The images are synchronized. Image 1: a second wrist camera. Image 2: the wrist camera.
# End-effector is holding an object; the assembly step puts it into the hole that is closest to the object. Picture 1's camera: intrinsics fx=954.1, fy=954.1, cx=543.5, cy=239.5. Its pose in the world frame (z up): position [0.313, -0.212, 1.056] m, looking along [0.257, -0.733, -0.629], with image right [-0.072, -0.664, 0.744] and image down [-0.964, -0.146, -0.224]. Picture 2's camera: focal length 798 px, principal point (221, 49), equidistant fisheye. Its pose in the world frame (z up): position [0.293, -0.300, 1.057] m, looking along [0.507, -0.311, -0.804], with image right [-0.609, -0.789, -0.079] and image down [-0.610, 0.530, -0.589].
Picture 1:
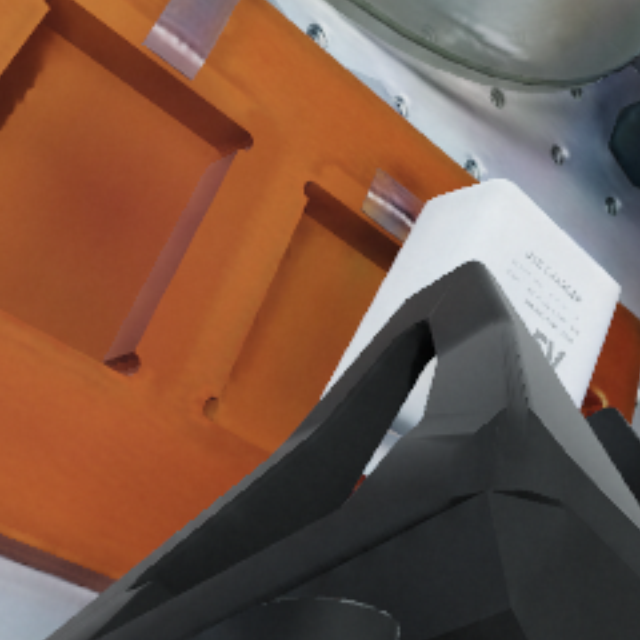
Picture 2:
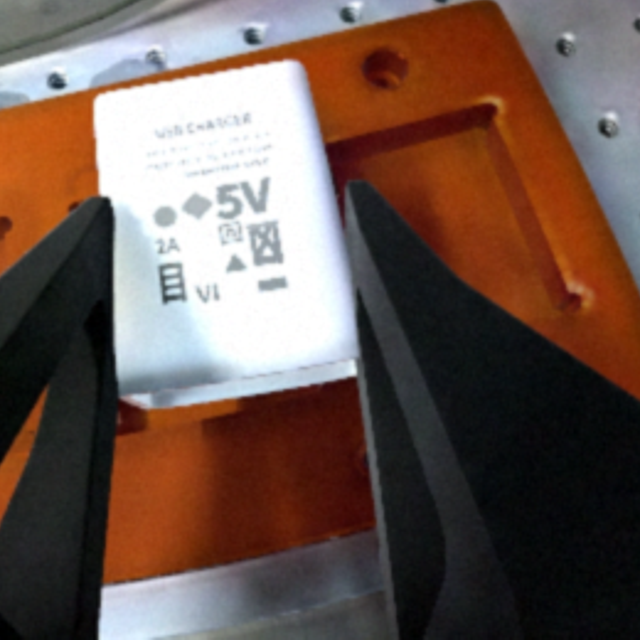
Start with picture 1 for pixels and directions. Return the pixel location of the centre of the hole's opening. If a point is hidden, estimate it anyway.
(344, 342)

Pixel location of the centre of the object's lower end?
(434, 360)

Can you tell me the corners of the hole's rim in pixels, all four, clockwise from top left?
(308, 175), (455, 286), (381, 513), (198, 416)

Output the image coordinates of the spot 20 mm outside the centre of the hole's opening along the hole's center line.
(419, 323)

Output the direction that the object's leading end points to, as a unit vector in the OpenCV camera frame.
[-0.69, 0.16, 0.70]

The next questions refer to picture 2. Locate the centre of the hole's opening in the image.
(185, 293)

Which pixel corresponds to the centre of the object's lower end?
(231, 258)

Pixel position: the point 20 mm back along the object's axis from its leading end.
(219, 222)

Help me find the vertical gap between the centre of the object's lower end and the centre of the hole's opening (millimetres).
14.5 mm

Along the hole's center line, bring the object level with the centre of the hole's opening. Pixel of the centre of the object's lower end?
(236, 286)

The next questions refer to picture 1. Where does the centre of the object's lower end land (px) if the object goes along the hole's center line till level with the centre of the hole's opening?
(380, 371)

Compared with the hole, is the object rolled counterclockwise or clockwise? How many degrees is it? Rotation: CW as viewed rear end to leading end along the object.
Clockwise, 4.3 degrees

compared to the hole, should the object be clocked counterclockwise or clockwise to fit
counterclockwise

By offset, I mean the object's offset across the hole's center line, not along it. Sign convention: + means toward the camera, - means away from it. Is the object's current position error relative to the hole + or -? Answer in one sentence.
The error is -.

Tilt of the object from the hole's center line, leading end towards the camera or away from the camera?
Away

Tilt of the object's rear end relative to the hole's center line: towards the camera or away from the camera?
Towards

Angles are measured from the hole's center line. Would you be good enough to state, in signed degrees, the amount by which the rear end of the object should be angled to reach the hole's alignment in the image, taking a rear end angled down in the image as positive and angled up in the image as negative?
-3.4°

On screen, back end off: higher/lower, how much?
Lower, 3.4°
